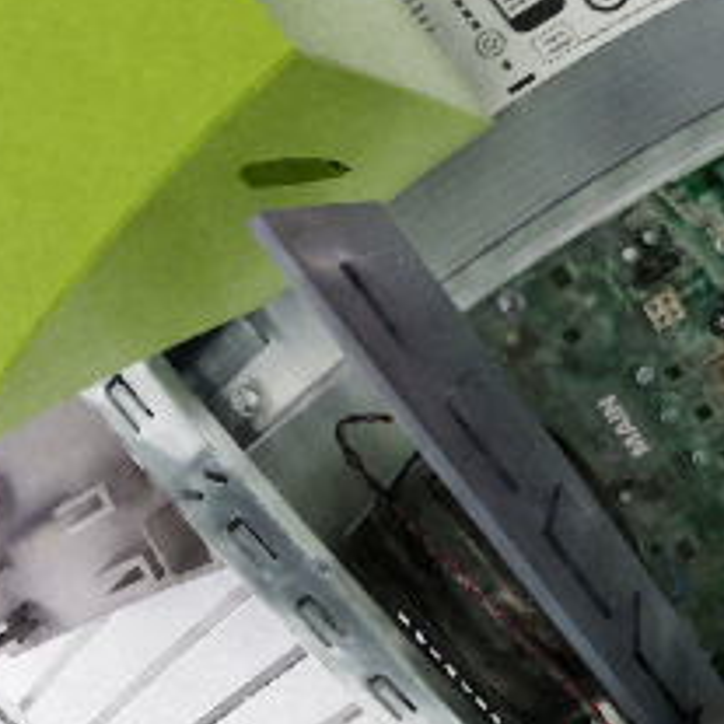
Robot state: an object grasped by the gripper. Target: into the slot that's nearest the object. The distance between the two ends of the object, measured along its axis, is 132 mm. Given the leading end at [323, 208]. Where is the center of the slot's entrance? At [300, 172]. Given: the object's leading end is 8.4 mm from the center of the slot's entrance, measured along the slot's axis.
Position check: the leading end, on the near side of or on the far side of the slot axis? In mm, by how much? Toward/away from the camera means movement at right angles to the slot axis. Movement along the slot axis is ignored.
near side, 17.3 mm
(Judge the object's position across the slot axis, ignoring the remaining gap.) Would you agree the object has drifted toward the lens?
Yes
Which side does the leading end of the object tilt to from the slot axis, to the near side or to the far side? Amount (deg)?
0°
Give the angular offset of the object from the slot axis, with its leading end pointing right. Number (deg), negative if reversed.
+1
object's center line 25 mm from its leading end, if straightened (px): [494, 432]
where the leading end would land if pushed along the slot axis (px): [267, 137]
